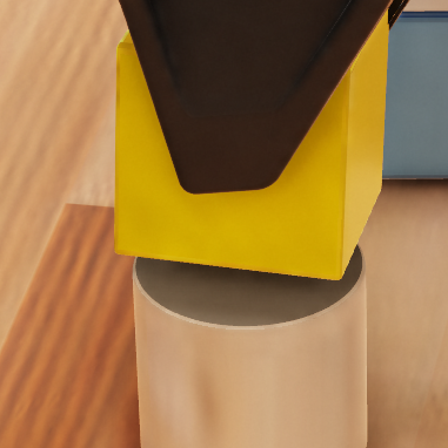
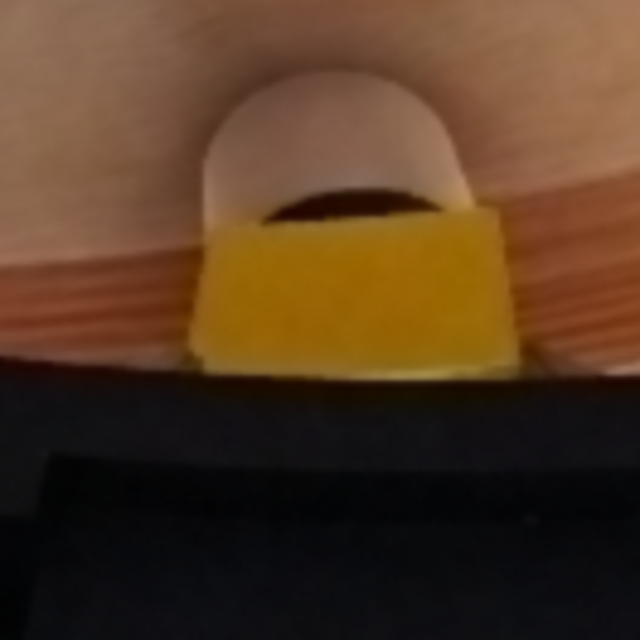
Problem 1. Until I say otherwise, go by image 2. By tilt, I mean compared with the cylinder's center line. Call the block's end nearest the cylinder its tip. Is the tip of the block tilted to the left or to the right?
The tip is tilted to the right.

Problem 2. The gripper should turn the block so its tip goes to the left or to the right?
So the tip goes to the left.

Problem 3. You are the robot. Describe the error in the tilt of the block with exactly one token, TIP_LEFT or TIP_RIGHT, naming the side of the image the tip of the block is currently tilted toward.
TIP_RIGHT

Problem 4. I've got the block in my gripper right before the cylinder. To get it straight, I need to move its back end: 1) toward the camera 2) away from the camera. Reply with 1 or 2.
2

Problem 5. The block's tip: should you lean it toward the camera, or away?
toward
